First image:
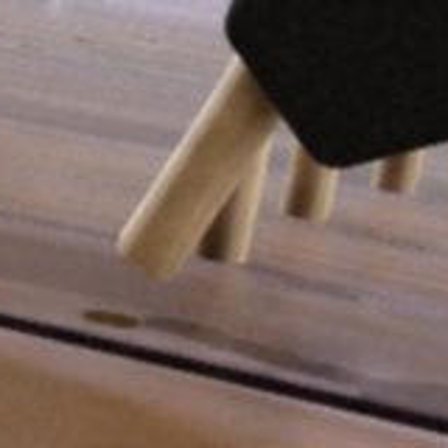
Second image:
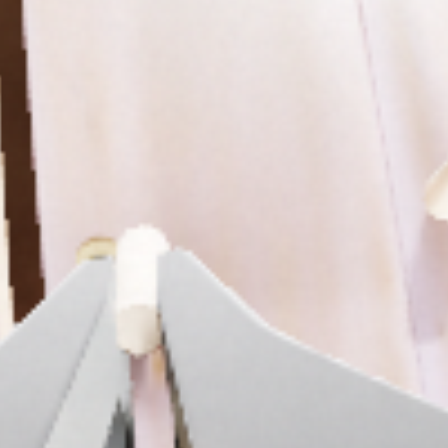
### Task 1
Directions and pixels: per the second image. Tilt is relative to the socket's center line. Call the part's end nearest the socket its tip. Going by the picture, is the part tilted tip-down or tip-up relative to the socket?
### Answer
tip-up
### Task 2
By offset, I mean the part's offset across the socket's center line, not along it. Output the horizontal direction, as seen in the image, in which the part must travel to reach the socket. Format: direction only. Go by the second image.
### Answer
left
